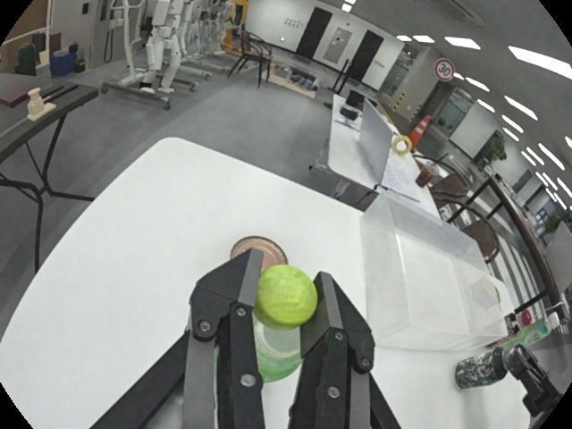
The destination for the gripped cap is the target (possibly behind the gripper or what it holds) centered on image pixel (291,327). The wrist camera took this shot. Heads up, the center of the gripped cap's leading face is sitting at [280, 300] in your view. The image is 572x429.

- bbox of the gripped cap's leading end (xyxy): [248, 272, 309, 331]
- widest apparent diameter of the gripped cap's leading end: 63 px
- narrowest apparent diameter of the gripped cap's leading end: 56 px
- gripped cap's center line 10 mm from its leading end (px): [287, 293]
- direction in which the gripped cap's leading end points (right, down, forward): [-0.33, 0.62, 0.71]
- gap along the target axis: 18.0 mm
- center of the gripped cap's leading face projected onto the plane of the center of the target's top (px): [269, 311]

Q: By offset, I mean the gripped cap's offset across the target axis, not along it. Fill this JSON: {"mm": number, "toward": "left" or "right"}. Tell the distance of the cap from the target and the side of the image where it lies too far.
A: {"mm": 12.4, "toward": "left"}

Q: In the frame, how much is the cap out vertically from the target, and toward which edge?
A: 7.8 mm, toward the top edge

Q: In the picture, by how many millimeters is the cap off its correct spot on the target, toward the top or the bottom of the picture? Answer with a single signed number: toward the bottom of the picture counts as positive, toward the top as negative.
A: -7.8 mm

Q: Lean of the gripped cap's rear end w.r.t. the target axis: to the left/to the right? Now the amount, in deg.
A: 1° left
